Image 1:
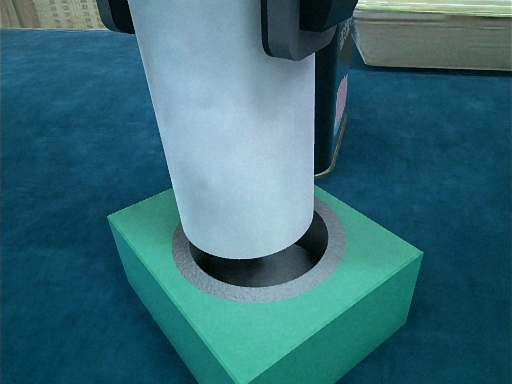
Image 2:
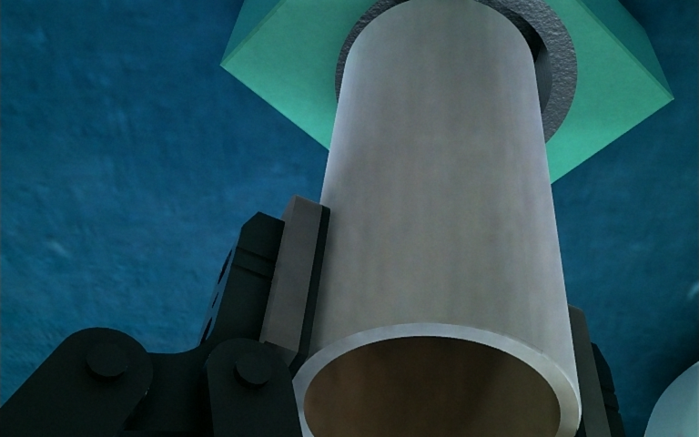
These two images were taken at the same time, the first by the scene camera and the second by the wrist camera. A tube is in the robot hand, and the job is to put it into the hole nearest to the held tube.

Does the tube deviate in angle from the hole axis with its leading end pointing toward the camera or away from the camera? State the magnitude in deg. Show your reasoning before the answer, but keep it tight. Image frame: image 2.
If it were straight, the tube would be seen about 31° from end-on
It's seen about 33° from end-on
Its back end leans 33 - 31 = 2° away from the camera, so its leading end points toward the camera
Answer: Toward, 2 degrees

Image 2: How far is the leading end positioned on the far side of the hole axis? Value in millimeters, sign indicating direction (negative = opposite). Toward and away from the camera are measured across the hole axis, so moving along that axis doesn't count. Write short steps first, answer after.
Image 2: leading end at x=437, y=83, hole at x=454, y=87
Image 1: leading end at x=247, y=211, hole at x=258, y=234
Let g be the gap along the axis, d the offset away from image 2's camera, and s the offset to the right in image 2
s ≈ -4.0 mm
In image 2 it looks -1.1 mm out along the axis: 0.52 g + 0.85 d + 0.02 s = -1.1
In image 1 it looks 8.4 mm out along the axis: 0.75 g - 0.66 d - 0.07 s = 8.4
Solving: g = 6.4 mm, d = -5.1 mm
Answer: -5.1

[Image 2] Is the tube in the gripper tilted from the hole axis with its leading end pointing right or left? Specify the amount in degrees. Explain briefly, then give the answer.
Leading end at x=437, y=83
50 mm back along its center line: x=434, y=220
If it were straight, that would be at x=440, y=215
The difference has a component of 6.2 px left
At about 5.07 px/mm, that's 6.2 / 5.07 = 1.2 mm
Its back end leans asin(1.2 / 50) = 1° that way, so its leading end points right
Answer: Right, 1 degree

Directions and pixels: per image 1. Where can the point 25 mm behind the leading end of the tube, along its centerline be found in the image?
x=240, y=151

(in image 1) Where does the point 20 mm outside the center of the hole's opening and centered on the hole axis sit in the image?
x=255, y=188

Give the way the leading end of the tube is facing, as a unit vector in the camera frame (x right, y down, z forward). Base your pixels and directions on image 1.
[0.07, 0.79, 0.61]

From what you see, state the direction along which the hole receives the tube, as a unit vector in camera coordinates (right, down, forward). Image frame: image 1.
[0.05, 0.81, 0.59]

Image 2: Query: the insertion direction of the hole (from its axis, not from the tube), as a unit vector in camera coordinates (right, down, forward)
[0.07, -0.65, 0.76]

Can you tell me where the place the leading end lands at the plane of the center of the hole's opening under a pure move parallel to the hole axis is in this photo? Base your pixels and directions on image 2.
x=437, y=70

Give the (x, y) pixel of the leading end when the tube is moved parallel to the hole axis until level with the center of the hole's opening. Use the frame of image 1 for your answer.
x=248, y=224
